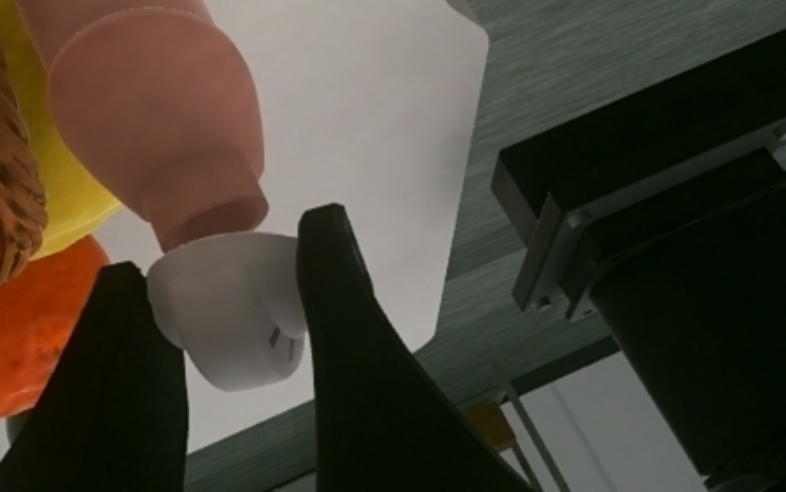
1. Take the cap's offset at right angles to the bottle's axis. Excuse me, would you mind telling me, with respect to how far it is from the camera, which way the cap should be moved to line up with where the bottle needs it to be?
Nearer the camera
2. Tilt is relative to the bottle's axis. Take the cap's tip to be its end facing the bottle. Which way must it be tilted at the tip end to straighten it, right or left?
left
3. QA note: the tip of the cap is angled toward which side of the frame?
Right
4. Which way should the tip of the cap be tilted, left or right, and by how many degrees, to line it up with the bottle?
Left, 16 degrees
